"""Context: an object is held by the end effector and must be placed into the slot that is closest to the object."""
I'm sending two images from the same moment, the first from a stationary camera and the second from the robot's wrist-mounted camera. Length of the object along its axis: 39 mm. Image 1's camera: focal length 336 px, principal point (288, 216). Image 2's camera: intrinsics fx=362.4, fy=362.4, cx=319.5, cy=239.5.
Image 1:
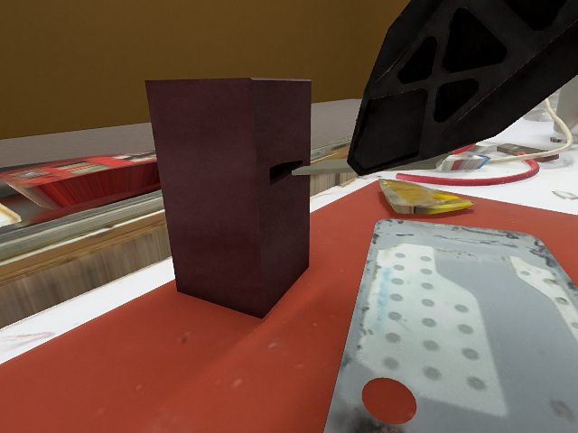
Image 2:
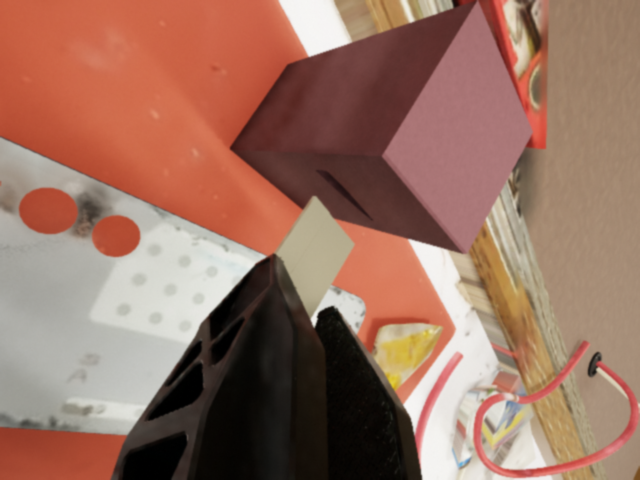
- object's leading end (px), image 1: (309, 166)
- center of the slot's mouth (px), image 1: (287, 168)
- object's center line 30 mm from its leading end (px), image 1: (407, 160)
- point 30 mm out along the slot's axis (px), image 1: (381, 178)
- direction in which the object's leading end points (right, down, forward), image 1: [-0.81, -0.04, 0.59]
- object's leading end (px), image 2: (335, 221)
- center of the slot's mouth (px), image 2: (348, 197)
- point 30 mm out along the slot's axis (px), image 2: (288, 294)
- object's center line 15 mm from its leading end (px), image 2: (305, 268)
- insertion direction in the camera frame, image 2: [0.52, -0.84, 0.15]
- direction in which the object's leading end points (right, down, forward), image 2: [0.50, -0.79, 0.36]
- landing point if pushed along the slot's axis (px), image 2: (350, 196)
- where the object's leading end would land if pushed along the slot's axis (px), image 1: (286, 164)
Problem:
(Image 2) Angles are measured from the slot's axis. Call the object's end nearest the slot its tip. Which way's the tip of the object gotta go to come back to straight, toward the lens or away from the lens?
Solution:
Toward
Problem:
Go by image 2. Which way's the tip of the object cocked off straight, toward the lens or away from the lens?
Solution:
Away
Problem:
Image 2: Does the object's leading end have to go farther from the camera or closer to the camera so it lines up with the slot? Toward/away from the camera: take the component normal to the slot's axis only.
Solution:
farther
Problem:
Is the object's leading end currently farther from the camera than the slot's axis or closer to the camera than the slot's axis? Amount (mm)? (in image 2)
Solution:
closer, 1.7 mm
